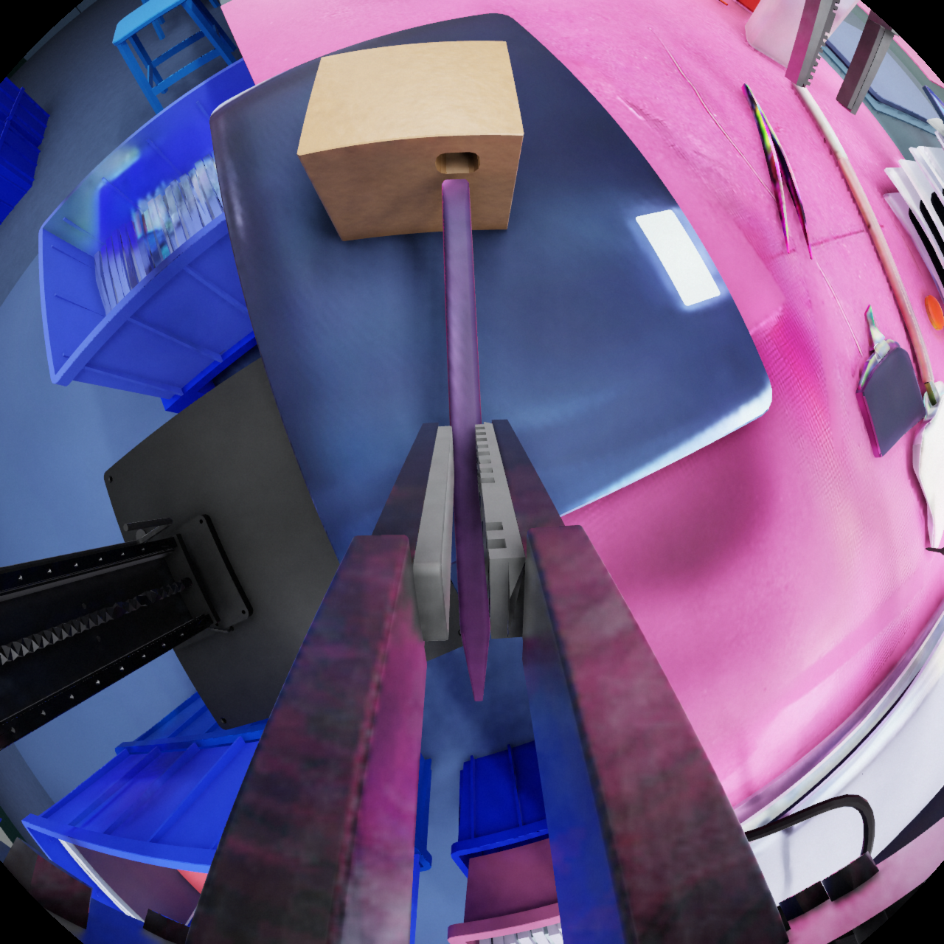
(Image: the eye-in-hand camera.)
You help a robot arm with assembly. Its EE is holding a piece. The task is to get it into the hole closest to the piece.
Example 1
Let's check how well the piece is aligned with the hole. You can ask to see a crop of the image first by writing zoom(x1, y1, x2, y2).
zoom(350, 150, 520, 320)
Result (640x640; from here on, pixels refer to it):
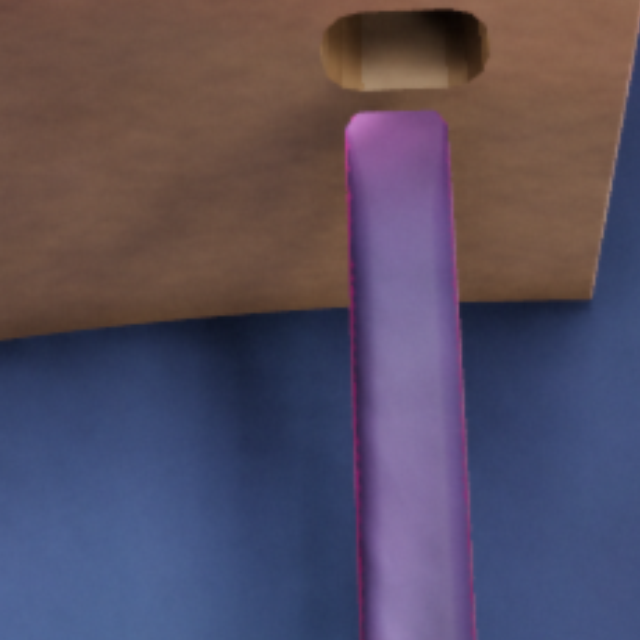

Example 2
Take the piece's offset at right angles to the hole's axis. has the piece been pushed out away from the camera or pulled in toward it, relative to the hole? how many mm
pushed out away from the camera, 1.8 mm

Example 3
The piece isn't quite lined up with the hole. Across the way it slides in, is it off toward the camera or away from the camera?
away

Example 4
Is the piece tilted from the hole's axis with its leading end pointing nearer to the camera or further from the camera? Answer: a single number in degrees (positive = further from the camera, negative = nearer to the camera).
-2

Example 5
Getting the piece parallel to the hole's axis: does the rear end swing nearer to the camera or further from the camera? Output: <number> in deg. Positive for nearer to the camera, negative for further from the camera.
2
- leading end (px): (396, 114)
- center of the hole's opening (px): (405, 50)
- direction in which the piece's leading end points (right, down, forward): [-0.05, -1.00, -0.02]
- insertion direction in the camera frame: [-0.05, -1.00, 0.01]
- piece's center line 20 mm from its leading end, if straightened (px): (406, 332)
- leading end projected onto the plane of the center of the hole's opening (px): (393, 66)
